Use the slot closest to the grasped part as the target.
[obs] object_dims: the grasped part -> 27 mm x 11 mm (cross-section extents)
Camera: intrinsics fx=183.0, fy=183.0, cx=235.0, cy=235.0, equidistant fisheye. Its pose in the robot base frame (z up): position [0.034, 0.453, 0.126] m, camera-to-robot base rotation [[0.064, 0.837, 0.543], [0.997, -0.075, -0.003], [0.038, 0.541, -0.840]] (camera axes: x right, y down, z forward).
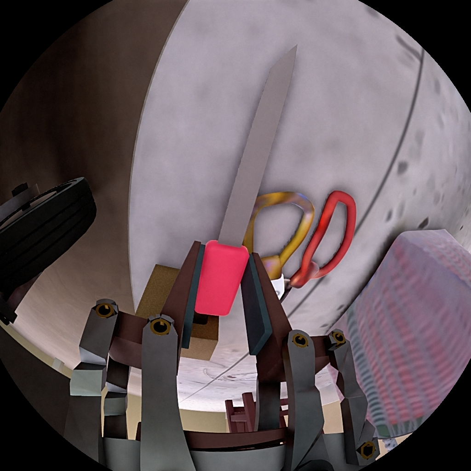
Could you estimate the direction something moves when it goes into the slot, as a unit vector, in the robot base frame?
[0.95, -0.30, 0.00]
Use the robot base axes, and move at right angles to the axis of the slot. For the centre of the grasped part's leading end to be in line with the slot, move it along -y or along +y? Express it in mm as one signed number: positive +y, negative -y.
-14.6
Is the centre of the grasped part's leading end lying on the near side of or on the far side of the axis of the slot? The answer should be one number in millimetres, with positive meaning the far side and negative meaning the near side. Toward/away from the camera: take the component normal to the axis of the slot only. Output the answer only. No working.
3.7
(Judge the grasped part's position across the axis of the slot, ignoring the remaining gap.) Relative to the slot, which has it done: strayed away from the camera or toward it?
away
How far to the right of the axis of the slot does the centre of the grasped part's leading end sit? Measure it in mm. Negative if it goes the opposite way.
15.0
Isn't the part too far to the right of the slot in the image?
Yes
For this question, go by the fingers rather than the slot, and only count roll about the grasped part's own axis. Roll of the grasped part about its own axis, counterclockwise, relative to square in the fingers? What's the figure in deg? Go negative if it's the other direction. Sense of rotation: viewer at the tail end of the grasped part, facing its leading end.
3
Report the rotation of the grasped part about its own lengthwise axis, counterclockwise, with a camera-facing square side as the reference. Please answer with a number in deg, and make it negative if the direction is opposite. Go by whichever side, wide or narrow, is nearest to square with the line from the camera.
12
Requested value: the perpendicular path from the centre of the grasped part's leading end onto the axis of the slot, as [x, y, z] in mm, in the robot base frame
[-4.6, -14.6, 2.7]
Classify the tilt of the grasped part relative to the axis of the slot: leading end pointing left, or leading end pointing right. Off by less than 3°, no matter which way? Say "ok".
ok
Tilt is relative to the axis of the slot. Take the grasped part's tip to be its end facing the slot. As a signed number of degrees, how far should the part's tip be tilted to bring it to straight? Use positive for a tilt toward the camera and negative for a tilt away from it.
-9°
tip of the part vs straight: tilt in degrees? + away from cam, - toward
-9°
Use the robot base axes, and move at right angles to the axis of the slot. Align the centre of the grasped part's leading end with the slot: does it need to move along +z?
Yes
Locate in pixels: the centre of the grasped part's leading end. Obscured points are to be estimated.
(210, 310)
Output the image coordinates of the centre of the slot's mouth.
(189, 315)
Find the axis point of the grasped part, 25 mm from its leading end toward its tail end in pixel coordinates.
(217, 287)
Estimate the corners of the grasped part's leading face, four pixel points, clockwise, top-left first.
(195, 303), (225, 307), (226, 317), (194, 313)
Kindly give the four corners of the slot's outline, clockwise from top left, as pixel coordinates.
(173, 305), (208, 312), (207, 325), (170, 318)
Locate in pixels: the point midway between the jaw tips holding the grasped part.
(223, 263)
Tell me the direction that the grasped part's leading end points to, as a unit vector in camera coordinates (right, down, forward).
[-0.26, 0.89, 0.38]
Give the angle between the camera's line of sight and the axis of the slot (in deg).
31
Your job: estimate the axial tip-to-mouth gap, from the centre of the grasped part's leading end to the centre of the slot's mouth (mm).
7.4
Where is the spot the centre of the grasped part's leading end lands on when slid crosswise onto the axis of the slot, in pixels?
(190, 310)
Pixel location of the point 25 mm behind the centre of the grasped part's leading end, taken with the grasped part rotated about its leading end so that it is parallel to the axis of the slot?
(216, 290)
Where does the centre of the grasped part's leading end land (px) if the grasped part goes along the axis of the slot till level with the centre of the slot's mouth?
(209, 315)
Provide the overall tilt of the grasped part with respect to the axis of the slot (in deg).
9
